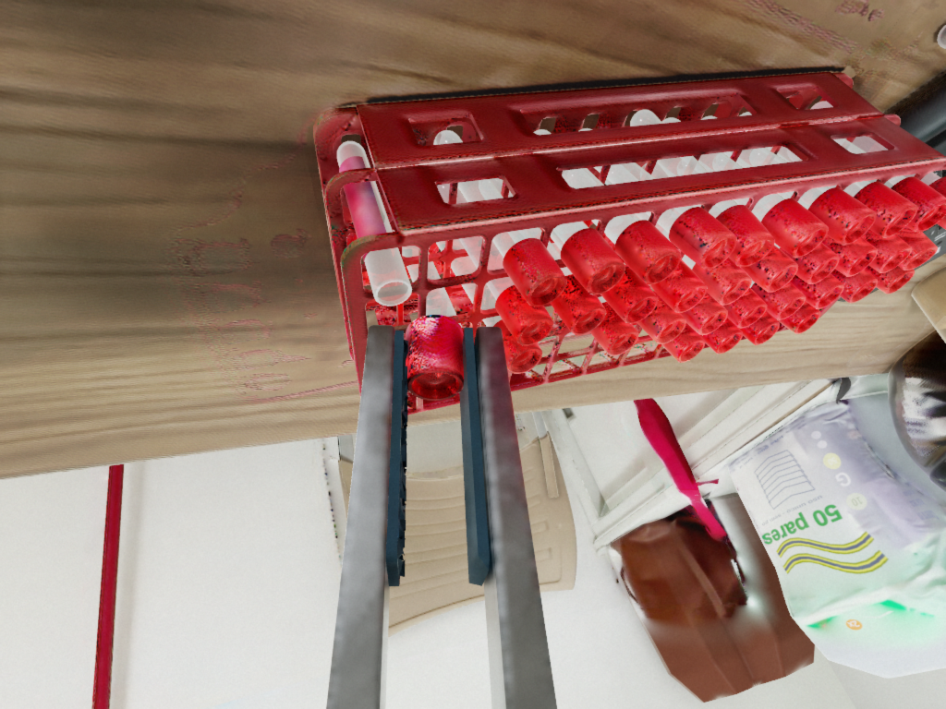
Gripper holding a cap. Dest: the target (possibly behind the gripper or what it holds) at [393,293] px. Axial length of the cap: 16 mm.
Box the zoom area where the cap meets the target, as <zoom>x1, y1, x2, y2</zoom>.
<zoom>290, 170, 560, 440</zoom>
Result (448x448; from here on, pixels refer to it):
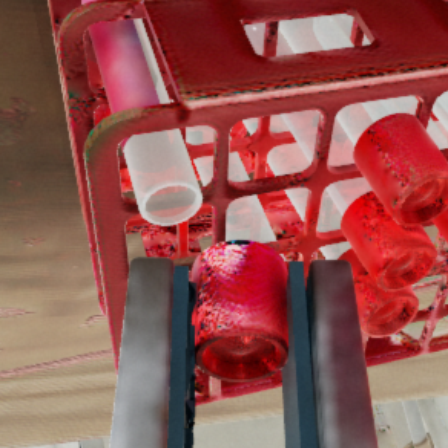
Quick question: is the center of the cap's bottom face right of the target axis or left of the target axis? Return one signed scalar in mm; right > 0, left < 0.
7.4
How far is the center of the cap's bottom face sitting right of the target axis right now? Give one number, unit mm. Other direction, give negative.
7.4
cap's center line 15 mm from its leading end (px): (241, 350)
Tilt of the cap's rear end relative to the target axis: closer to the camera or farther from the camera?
closer
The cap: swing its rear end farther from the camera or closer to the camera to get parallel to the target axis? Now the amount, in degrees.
farther, 4 degrees
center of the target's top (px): (171, 204)
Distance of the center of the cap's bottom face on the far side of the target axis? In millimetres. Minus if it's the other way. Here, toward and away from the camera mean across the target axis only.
-8.6
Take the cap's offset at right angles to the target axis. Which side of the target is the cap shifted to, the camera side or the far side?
The camera side, 8.6 mm.
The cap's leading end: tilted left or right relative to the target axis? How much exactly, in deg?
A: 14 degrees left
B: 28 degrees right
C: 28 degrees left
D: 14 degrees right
D
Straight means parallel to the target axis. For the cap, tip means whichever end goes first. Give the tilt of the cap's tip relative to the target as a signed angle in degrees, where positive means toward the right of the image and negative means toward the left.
+14°
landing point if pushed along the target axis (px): (202, 159)
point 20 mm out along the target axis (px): (198, 293)
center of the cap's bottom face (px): (239, 269)
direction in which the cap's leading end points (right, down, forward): [-0.06, -0.80, 0.60]
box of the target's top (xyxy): [139, 181, 203, 226]
